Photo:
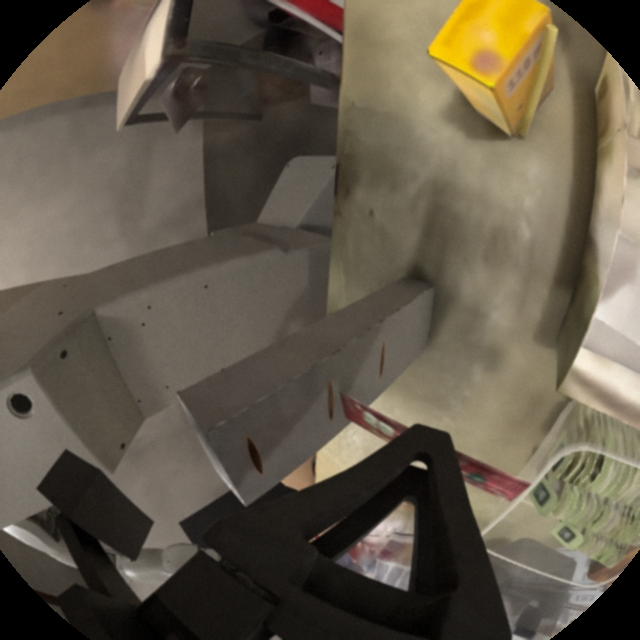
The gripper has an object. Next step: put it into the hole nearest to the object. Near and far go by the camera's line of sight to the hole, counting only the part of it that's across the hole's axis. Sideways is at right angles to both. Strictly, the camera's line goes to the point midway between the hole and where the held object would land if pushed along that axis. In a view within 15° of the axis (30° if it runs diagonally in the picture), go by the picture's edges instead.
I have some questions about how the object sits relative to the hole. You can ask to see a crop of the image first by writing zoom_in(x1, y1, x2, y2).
zoom_in(310, 260, 570, 520)
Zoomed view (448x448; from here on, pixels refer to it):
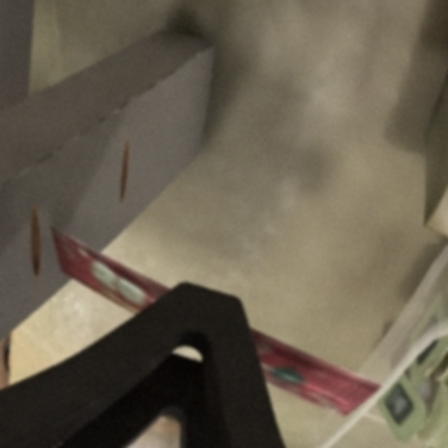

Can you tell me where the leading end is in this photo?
x=55, y=250

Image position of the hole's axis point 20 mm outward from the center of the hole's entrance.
x=94, y=279

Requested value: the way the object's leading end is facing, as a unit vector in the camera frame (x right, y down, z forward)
[-0.74, -0.29, 0.61]

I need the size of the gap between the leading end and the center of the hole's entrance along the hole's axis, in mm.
5.9

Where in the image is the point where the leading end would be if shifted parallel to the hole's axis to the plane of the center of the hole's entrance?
x=38, y=240

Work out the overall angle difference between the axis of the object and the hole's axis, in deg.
2
